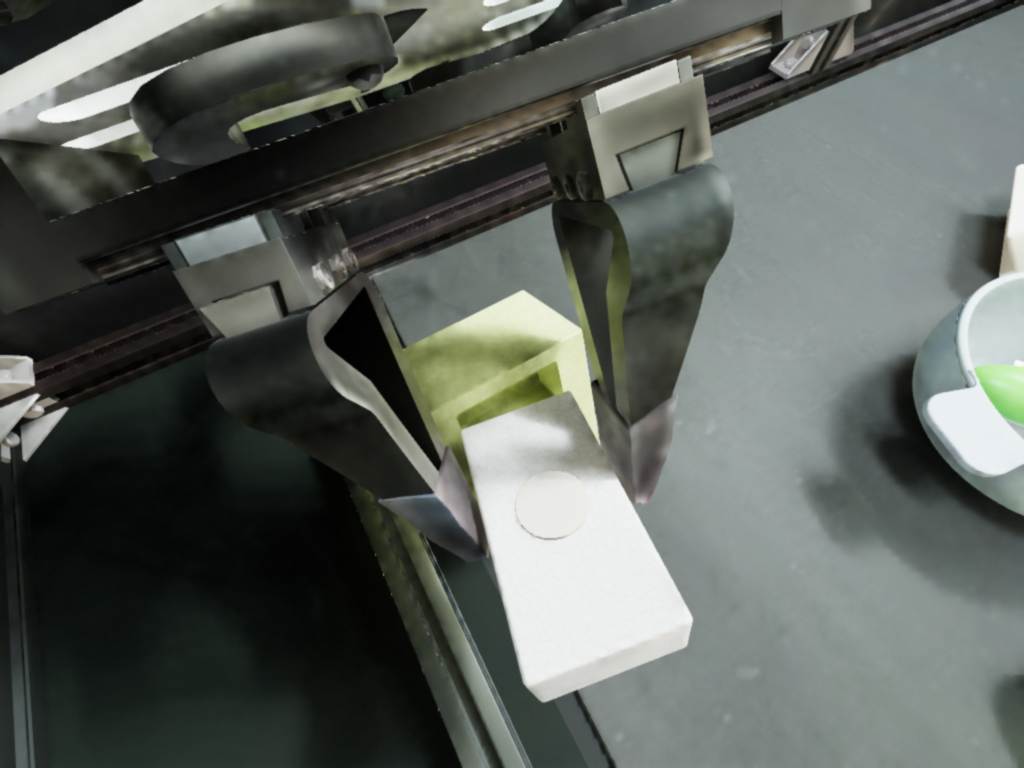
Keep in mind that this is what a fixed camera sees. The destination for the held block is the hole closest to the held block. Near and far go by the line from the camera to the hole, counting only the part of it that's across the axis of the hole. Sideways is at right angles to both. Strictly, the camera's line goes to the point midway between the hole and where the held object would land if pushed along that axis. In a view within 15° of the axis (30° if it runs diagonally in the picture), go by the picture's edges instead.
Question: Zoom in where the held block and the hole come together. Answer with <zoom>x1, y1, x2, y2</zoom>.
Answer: <zoom>320, 320, 740, 740</zoom>
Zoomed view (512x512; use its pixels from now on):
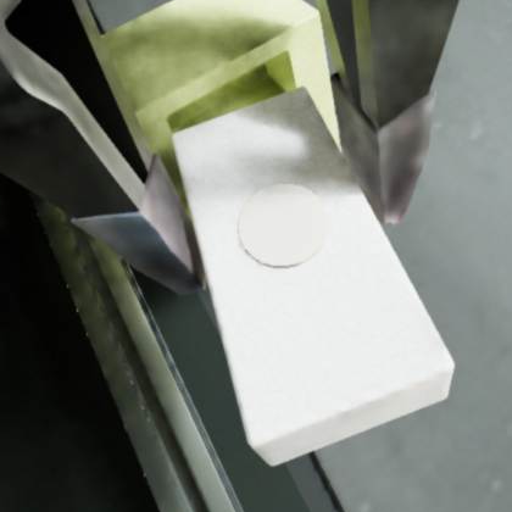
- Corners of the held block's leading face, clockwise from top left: [169, 132], [304, 83], [313, 131], [191, 176]
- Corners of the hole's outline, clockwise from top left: [165, 116], [288, 49], [300, 105], [188, 170]
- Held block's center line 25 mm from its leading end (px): [275, 210]
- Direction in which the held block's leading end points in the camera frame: [-0.26, -0.65, 0.71]
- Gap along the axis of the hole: 6.0 mm
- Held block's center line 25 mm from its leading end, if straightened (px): [298, 192]
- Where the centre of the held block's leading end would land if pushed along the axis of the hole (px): [234, 119]

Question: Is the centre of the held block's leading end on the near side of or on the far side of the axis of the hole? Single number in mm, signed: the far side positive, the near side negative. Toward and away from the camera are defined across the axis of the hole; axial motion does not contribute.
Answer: 1.9

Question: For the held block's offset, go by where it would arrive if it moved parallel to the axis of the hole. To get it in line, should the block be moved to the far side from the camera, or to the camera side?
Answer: To the camera side, 1.9 mm.

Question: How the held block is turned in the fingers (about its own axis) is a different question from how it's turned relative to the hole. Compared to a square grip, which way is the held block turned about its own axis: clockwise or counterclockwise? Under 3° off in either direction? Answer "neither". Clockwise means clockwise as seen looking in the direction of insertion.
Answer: neither

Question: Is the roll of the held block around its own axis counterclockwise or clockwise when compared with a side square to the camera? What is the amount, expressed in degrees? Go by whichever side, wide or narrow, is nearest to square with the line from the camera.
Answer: 2° clockwise

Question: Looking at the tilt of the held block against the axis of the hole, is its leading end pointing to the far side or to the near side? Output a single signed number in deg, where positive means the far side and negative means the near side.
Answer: -1
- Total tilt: 15°
